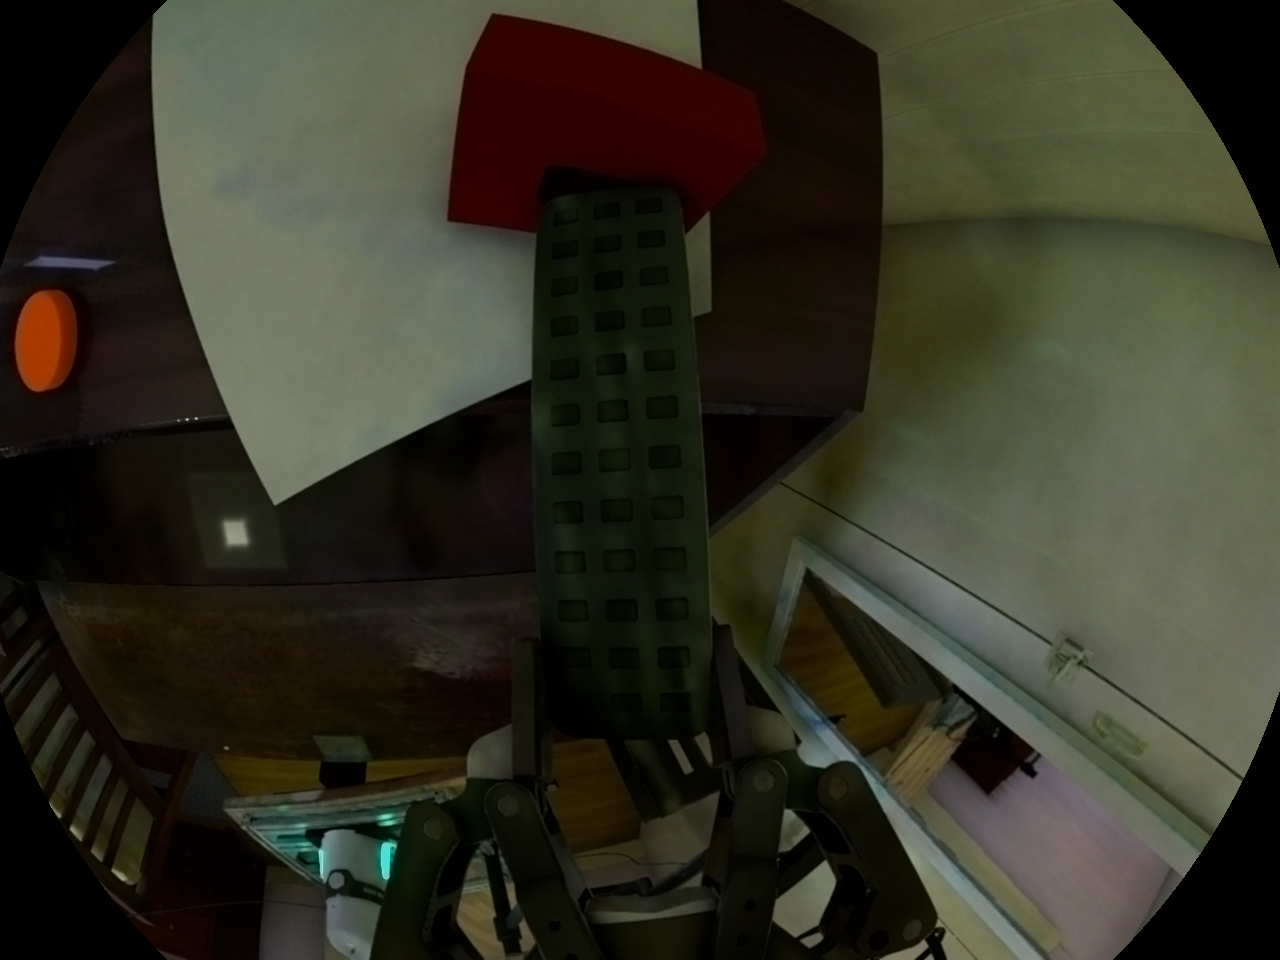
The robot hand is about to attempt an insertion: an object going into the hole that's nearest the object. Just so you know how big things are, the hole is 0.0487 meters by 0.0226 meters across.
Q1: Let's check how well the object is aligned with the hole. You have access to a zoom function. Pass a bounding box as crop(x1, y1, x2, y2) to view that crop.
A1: crop(360, 120, 1090, 850)
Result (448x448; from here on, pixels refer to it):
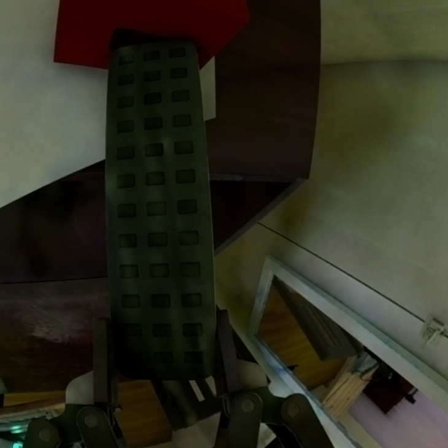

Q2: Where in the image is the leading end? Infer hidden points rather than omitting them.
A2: [154, 51]

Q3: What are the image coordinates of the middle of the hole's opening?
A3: [153, 48]

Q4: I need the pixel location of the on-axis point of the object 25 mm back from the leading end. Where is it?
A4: [155, 88]

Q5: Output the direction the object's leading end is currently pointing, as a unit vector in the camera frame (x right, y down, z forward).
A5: [-0.04, -1.00, 0.08]

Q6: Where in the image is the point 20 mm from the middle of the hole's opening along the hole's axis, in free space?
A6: [151, 76]

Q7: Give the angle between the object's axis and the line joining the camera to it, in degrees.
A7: 51 degrees

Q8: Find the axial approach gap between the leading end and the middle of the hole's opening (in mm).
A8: 2.4 mm

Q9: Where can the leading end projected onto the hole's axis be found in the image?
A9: [153, 51]

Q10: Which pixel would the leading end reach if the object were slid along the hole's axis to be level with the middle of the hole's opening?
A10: [154, 48]

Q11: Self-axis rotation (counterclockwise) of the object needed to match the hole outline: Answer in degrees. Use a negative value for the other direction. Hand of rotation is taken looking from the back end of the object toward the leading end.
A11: -30

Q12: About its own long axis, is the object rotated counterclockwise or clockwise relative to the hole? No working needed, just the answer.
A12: counterclockwise

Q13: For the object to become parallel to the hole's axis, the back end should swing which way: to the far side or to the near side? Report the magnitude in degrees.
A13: 0 degrees

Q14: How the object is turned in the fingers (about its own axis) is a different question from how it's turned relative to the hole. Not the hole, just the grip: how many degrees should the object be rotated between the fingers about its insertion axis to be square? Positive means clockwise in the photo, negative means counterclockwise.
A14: 11°

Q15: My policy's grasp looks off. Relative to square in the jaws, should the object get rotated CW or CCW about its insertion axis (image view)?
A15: CW

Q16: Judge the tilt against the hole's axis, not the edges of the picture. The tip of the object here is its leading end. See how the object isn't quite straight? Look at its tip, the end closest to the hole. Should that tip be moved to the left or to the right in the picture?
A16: Right

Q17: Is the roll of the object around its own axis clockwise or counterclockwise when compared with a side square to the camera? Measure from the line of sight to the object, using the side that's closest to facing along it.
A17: counterclockwise
